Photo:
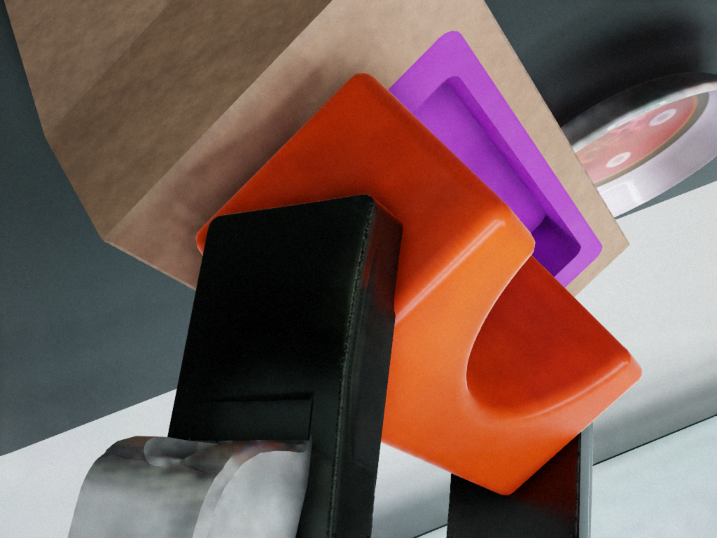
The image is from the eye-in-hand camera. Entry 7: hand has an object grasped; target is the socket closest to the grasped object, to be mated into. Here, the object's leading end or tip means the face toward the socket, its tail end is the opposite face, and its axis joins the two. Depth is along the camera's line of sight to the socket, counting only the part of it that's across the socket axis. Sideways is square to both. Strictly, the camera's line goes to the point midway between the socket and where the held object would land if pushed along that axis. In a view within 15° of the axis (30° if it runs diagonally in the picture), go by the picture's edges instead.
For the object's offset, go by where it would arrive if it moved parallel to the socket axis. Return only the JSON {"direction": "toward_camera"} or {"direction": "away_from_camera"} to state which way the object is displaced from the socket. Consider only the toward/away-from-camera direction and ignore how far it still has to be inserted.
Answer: {"direction": "toward_camera"}
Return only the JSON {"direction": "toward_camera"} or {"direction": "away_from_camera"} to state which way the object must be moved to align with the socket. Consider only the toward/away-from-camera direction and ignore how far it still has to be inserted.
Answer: {"direction": "away_from_camera"}
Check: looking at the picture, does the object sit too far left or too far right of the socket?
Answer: Too far left
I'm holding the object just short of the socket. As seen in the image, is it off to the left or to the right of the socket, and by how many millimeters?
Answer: To the left, 8.3 mm
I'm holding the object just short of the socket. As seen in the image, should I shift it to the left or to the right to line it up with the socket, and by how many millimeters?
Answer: To the right, 8.3 mm
